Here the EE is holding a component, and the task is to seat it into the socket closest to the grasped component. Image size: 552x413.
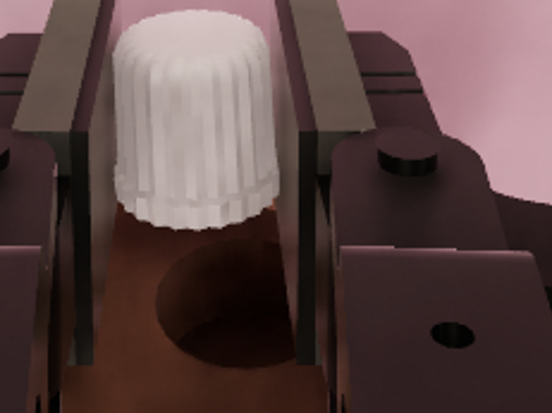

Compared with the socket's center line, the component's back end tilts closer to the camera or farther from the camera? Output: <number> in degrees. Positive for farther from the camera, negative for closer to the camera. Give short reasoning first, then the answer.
Leading end at (198, 186)
10 mm back along its center line: (193, 97)
If it were straight, that would be at (194, 105)
The difference has a component of 9.6 px farther from the camera
At about 5.72 px/mm, that's 9.6 / 5.72 = 1.7 mm
Its back end leans asin(1.7 / 10) = 10° that way, so its leading end points closer to the camera
So: +10
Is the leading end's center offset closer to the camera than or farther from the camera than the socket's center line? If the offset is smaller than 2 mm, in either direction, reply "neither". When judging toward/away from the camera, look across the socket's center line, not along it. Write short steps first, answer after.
Leading end at (198, 186), socket at (244, 299)
Gap along the axis ≈ 9.0 mm
Pushed straight in, it lands at (201, 256)
Its miss has a component of 45.1 px farther from the camera
Scale that way ≈ 6.78 px/mm
Offset = 45.1 / 6.78 = 6.7 mm
So: farther
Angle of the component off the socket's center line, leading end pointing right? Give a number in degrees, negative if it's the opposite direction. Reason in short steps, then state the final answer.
Leading end at (198, 186)
10 mm back along its center line: (193, 97)
If it were straight, that would be at (194, 105)
The difference has a component of 1.0 px left
At about 9.72 px/mm, that's 1.0 / 9.72 = 0.1 mm
Its back end leans asin(0.1 / 10) = 1° that way, so its leading end points right
So: +1
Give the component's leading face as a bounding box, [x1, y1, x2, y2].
[114, 147, 281, 231]
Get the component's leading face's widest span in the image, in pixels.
167 px
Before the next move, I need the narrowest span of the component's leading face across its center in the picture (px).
84 px
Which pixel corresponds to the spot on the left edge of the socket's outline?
(154, 302)
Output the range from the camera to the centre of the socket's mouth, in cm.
15.2 cm
